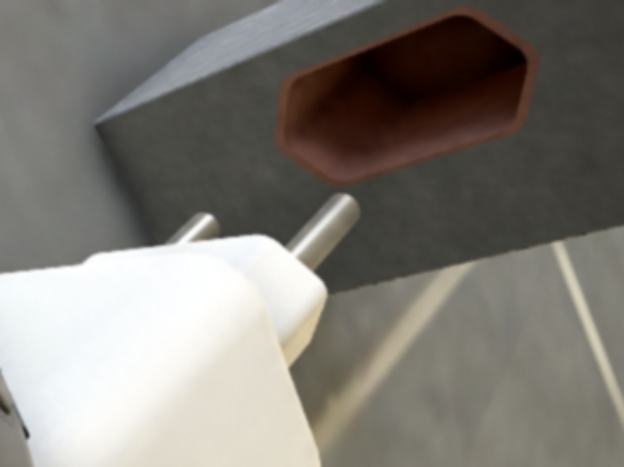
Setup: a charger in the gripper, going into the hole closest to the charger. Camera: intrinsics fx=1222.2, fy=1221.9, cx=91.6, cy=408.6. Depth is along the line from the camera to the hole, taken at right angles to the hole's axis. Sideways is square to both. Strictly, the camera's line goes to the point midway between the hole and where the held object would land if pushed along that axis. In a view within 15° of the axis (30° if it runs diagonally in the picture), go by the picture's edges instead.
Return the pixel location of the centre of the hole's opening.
[396, 103]
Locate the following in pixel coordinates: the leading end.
[272, 218]
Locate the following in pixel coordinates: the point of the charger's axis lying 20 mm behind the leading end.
[183, 309]
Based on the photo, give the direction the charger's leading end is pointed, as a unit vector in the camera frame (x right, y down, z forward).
[0.54, -0.56, 0.62]
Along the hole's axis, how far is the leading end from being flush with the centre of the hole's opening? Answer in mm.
24 mm
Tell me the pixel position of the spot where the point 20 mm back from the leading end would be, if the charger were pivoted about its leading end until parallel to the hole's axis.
[185, 310]
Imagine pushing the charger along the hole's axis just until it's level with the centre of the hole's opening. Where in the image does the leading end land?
[357, 127]
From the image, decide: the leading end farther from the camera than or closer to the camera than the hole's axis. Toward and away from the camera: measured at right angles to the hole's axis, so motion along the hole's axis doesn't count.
Farther
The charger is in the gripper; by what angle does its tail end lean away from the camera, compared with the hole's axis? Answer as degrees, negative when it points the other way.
0
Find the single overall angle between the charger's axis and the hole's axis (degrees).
1
